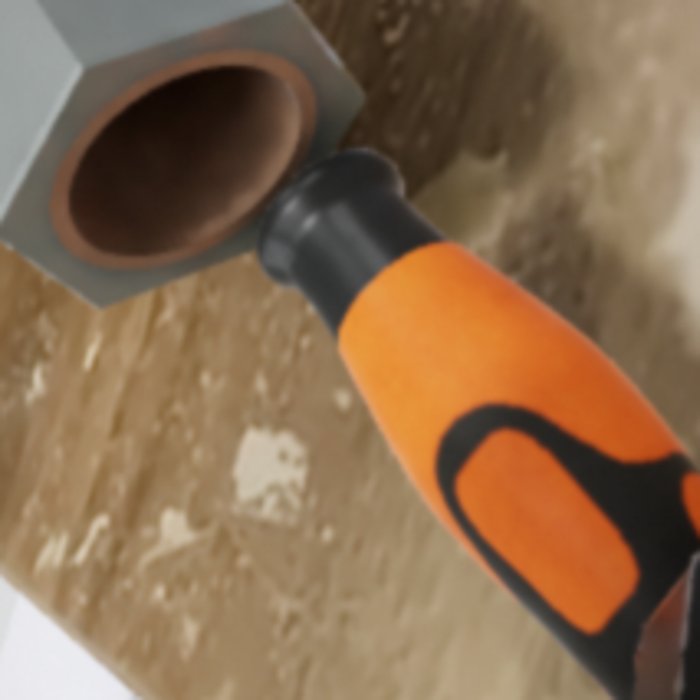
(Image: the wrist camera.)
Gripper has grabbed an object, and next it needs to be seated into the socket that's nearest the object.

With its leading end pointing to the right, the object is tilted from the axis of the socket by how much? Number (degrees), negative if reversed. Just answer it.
-5

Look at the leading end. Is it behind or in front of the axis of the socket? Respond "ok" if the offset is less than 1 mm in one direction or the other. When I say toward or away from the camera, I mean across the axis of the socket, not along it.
behind

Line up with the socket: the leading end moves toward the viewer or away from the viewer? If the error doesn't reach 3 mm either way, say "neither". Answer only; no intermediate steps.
toward
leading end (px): (315, 203)
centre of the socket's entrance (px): (187, 164)
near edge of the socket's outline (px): (138, 98)
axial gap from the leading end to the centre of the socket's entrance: 3 mm
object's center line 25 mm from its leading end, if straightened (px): (455, 398)
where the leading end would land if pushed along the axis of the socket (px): (300, 181)
